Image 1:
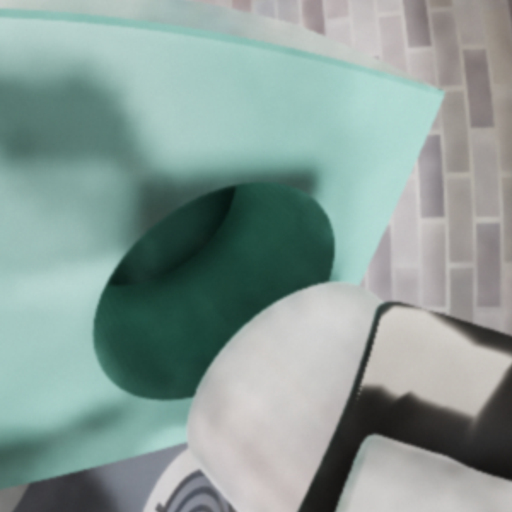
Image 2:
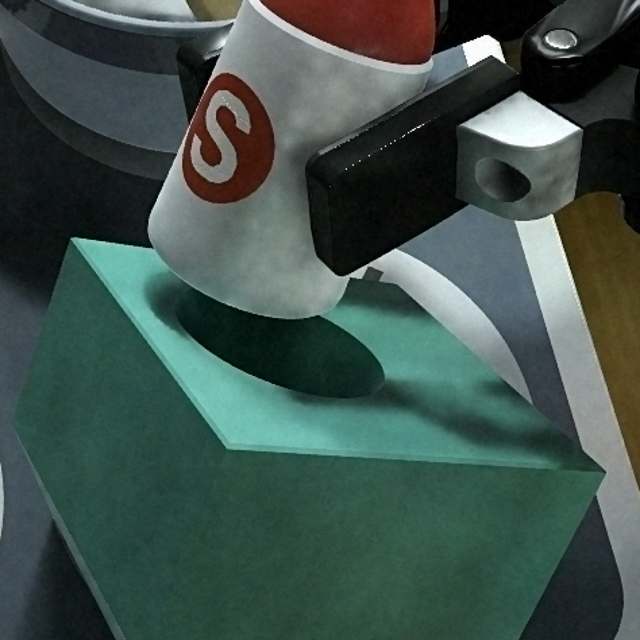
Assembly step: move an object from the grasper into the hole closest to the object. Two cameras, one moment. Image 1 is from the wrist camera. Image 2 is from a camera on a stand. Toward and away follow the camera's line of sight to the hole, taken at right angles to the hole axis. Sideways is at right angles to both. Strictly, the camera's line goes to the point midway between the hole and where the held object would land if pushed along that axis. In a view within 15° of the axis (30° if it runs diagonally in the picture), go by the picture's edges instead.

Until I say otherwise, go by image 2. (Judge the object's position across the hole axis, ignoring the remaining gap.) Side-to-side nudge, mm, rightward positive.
10.8 mm

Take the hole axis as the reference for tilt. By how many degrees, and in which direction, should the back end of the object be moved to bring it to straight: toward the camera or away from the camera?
6°, away from the camera

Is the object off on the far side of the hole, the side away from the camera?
Yes

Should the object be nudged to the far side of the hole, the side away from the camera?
No

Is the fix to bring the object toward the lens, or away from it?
Toward the lens, 2.2 mm.

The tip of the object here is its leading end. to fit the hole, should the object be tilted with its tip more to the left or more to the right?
right

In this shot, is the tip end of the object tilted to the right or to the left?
It's tilted to the left.

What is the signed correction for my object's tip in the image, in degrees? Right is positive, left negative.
2°
